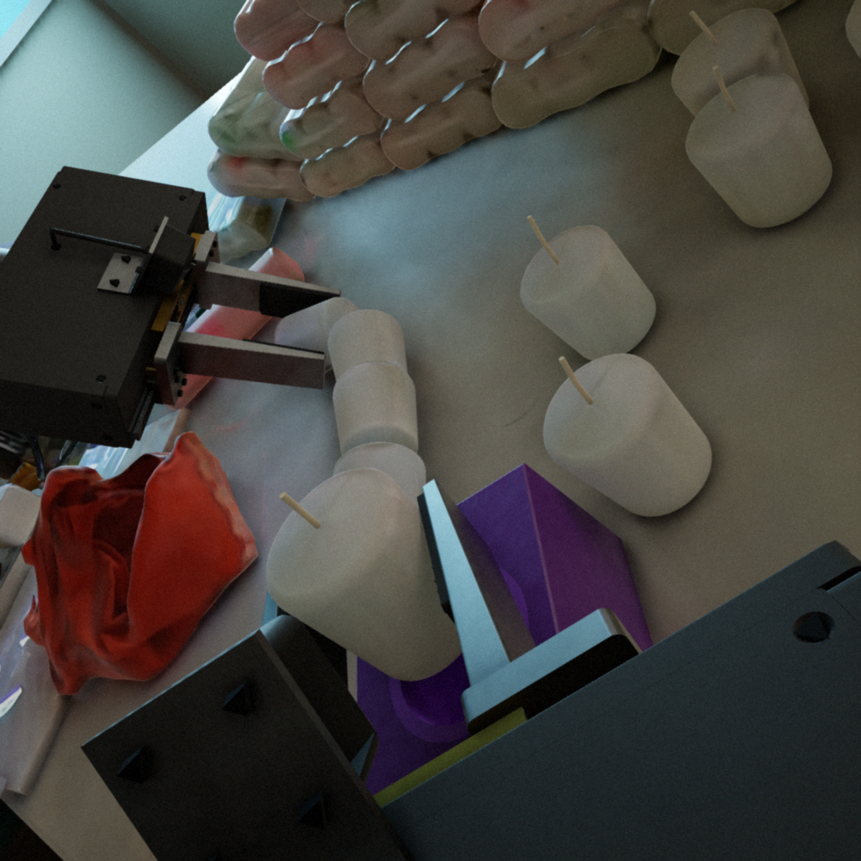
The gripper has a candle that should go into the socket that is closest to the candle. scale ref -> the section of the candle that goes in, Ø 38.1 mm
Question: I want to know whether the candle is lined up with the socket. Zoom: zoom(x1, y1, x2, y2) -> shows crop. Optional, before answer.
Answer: zoom(140, 340, 590, 790)
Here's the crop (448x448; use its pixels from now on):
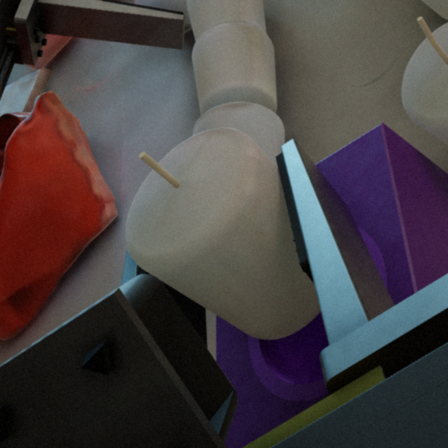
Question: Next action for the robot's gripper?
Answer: Swing the candle's back end 9 degrees down in the image, pivoting on its leading end. Shift the candle 3.1 mm down in the image and 5.6 mm toward the camera. Then slide it straight in.
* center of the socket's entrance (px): (313, 306)
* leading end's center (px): (289, 280)
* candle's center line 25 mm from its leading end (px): (230, 229)
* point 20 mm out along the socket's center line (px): (259, 278)
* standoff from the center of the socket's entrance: 6.2 mm
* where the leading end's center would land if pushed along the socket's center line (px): (305, 288)
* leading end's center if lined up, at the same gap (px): (297, 298)
